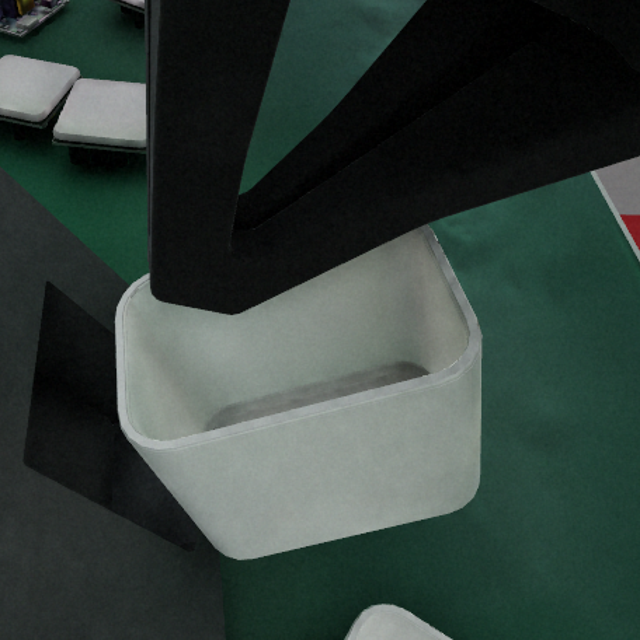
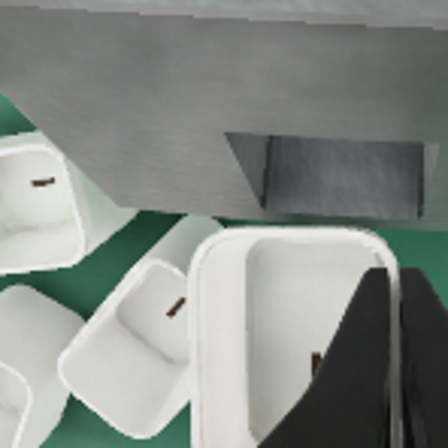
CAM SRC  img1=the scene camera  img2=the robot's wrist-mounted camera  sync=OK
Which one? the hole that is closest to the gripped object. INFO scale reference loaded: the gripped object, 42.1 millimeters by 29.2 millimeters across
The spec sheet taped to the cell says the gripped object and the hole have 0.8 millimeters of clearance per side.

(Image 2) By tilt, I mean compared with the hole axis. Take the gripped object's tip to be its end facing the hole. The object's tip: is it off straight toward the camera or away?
Toward, by 14°.
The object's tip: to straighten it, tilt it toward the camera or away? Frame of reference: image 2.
Away, by 14°.
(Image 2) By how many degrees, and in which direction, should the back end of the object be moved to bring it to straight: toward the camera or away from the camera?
14°, toward the camera
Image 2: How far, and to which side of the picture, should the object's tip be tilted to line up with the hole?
5° to the right
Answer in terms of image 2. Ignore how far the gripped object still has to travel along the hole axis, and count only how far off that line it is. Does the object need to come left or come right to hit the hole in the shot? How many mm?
Right, 4.6 mm
